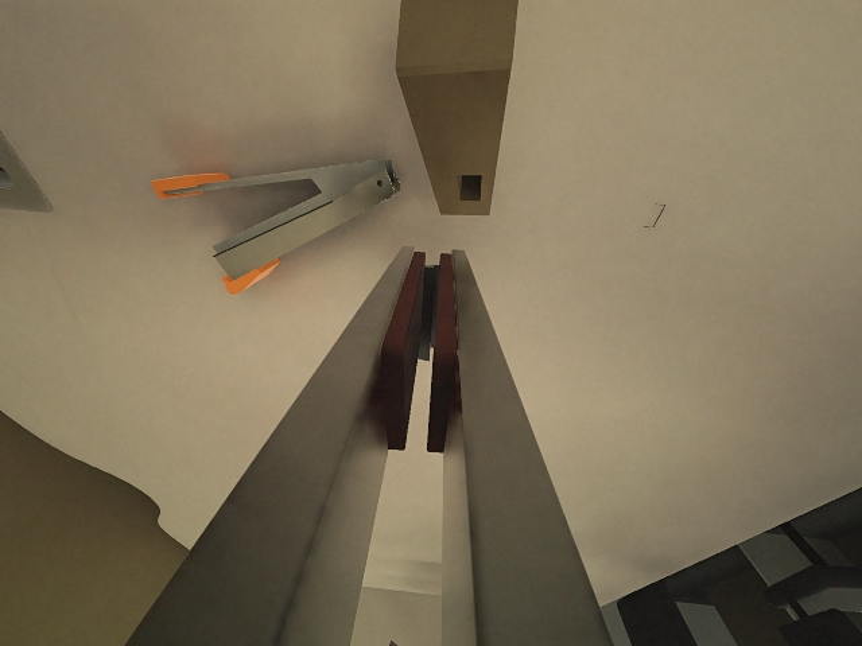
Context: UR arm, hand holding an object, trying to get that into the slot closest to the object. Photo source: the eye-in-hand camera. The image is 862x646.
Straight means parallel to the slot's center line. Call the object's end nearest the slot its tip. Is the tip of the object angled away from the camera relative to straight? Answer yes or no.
no

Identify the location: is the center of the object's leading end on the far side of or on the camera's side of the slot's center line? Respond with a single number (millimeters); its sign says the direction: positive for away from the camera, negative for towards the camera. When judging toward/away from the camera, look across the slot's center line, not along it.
9

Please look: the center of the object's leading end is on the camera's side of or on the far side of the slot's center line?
Far side

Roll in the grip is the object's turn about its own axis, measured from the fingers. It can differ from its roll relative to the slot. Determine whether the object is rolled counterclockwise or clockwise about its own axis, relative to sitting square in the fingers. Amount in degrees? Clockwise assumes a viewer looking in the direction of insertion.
Counterclockwise, 17°

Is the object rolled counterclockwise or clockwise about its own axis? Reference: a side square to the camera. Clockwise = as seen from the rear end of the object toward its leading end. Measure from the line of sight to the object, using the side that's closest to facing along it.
Counterclockwise

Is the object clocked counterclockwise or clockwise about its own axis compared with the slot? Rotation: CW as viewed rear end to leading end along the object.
Counterclockwise
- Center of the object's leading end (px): (434, 266)
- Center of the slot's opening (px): (469, 189)
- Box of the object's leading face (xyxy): [420, 264, 446, 267]
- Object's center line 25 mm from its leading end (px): (428, 350)
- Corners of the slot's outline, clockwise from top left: (456, 175), (481, 175), (480, 200), (459, 200)
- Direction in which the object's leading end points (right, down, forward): [0.06, -0.95, -0.29]
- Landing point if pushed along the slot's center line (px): (439, 204)
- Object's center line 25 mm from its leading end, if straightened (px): (426, 357)
